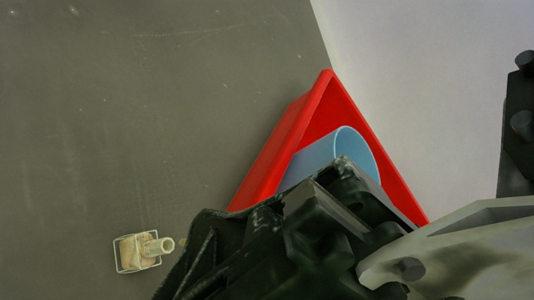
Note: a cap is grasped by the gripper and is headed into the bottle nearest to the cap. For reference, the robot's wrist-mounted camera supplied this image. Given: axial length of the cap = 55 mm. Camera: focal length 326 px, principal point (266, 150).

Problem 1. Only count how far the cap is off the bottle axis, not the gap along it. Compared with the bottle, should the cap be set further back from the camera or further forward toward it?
Further back
